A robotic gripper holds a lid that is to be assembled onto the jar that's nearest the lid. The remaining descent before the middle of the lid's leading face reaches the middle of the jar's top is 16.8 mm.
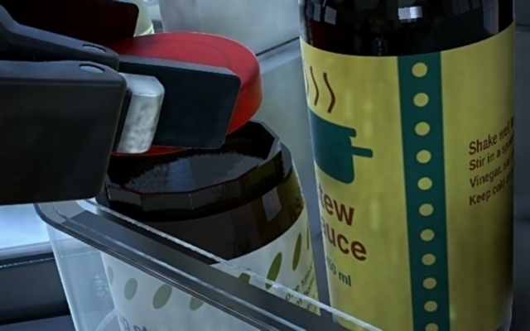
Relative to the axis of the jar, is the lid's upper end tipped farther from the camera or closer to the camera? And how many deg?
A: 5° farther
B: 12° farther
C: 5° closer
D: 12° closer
C
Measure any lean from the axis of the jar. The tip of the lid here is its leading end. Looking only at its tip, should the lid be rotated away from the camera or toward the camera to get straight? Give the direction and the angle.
Toward the camera, 5°
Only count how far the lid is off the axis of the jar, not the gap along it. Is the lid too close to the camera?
No.
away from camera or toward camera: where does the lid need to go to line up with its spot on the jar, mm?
toward camera, 1.6 mm
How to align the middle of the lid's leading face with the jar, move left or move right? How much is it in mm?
right, 6.3 mm
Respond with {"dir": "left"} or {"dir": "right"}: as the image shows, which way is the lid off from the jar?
{"dir": "left"}
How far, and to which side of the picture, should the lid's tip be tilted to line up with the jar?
2° to the right
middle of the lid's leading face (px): (159, 103)
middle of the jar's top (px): (189, 150)
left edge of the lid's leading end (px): (53, 118)
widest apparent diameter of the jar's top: 183 px
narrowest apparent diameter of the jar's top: 76 px
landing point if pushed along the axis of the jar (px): (169, 152)
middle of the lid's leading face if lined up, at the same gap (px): (180, 101)
